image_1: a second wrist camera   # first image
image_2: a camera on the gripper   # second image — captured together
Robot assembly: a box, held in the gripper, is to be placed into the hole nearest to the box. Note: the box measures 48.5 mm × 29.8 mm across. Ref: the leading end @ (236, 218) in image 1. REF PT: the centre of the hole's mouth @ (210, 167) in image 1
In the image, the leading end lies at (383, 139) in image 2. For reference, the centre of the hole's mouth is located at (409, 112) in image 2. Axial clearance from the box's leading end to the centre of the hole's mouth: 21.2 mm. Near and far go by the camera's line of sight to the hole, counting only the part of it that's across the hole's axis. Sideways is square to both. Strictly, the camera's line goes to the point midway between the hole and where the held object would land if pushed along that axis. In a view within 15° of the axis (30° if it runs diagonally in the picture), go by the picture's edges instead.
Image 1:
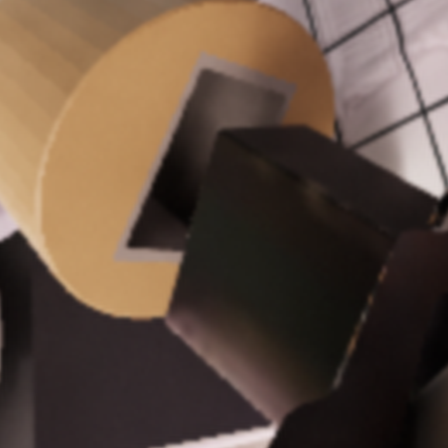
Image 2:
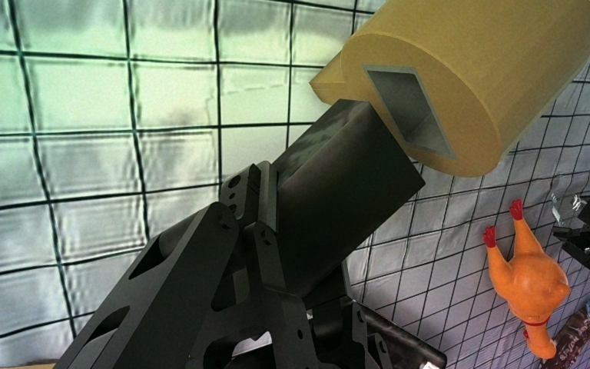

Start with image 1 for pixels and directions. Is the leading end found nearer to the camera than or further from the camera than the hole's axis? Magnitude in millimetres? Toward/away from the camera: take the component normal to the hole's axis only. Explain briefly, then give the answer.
Image 1: leading end at (236, 218), hole at (210, 167)
Image 2: leading end at (383, 139), hole at (409, 112)
Let g be the gap along the axis, d the offset away from image 1's camera, and s the offset downward in image 1
s ≈ 6.1 mm
In image 1 it looks 12.1 mm out along the axis: 0.69 g + 0.73 d - 0.02 s = 12.1
In image 2 it looks -0.3 mm across the axis (right is positive): -0.86 d - 0.5 s = -0.3
Solving: g = 21.1 mm, d = -3.2 mm
=> 3.2 mm nearer
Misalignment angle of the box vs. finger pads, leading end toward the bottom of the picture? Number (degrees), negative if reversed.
0
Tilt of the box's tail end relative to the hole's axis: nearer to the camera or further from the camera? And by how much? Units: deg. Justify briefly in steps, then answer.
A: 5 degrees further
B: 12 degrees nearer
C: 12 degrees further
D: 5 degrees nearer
Leading end at (236, 218)
30 mm back along its center line: (329, 284)
If it were straight, that would be at (320, 286)
The difference has a component of 7.5 px further from the camera
At about 2.65 px/mm, that's 7.5 / 2.65 = 2.8 mm
Its tail end leans asin(2.8 / 30) = 5° that way, so its leading end points nearer to the camera
=> A
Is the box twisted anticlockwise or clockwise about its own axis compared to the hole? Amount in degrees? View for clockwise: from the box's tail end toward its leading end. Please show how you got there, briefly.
Across its leading end, its midline runs from (210, 307) to (263, 123)
Matched to the hole, that would run from (196, 309) to (276, 125)
So it's rolled about 11° anticlockwise
=> 11 degrees anticlockwise
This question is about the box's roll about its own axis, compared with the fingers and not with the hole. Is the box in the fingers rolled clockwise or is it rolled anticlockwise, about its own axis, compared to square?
Anticlockwise
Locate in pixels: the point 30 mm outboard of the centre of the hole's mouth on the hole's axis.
(281, 220)
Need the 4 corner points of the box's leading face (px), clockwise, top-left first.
(215, 124), (305, 123), (252, 294), (161, 322)
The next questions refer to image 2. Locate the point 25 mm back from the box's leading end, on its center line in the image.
(343, 176)
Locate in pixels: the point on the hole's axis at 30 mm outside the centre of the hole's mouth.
(367, 156)
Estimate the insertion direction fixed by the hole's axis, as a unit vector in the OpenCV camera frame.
[0.69, -0.72, 0.10]
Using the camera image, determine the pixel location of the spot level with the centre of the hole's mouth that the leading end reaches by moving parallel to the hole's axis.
(413, 107)
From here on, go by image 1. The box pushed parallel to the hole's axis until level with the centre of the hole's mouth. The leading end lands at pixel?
(188, 180)
